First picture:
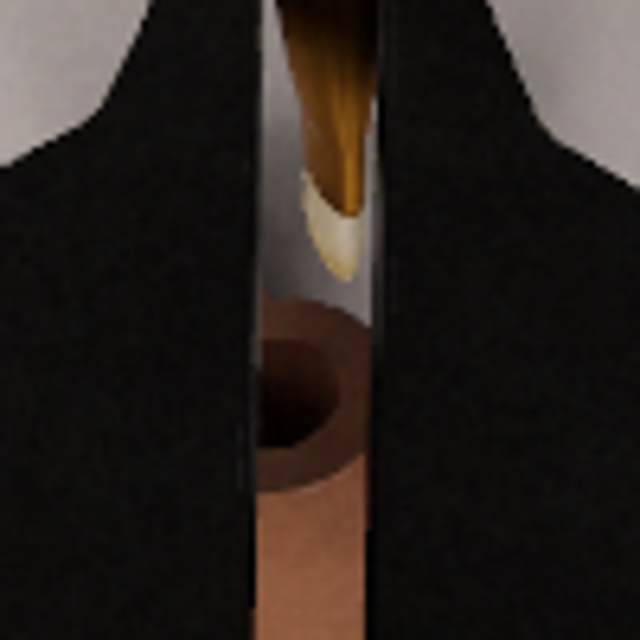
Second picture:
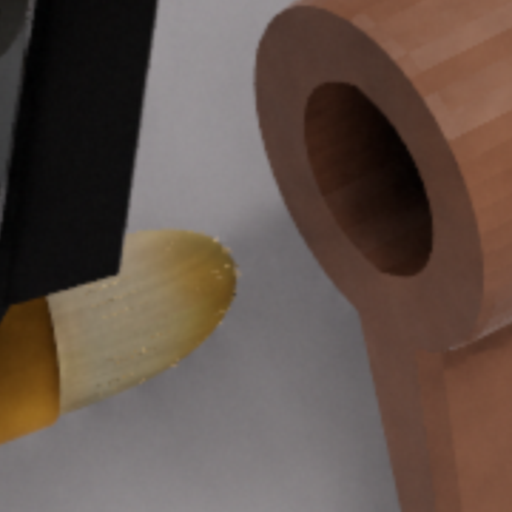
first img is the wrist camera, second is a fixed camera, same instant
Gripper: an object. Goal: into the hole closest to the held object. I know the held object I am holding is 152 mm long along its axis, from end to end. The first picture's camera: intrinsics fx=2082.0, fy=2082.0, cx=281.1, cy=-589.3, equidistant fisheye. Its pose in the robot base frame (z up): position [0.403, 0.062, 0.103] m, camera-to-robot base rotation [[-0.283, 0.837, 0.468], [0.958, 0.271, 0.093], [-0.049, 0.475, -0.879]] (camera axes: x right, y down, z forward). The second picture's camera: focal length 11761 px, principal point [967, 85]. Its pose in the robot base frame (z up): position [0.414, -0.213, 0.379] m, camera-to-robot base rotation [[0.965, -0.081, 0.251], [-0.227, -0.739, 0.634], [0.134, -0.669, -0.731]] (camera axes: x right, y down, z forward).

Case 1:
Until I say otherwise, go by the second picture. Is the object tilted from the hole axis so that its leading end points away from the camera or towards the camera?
towards
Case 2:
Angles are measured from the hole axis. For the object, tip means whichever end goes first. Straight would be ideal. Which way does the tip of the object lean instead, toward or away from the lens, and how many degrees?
Toward the lens, 5°
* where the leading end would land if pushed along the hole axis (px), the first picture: [341, 291]
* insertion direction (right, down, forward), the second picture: [0.77, -0.39, 0.50]
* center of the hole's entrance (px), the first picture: [271, 392]
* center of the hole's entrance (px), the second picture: [368, 179]
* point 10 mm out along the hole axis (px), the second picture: [167, 279]
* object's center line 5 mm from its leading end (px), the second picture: [132, 308]
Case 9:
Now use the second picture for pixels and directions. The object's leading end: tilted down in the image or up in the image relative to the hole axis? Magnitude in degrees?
down, 6°
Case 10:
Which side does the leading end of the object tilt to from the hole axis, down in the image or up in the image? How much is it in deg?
down, 6°
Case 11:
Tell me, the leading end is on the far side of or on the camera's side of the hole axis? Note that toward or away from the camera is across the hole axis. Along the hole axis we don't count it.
far side
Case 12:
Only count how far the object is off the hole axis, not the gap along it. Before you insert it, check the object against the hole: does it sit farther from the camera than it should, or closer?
Farther
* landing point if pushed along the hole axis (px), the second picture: [289, 243]
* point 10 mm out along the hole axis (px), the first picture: [243, 297]
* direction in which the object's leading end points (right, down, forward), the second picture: [0.85, -0.32, 0.43]
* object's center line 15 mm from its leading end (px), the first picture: [332, 108]
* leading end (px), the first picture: [335, 267]
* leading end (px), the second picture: [240, 267]
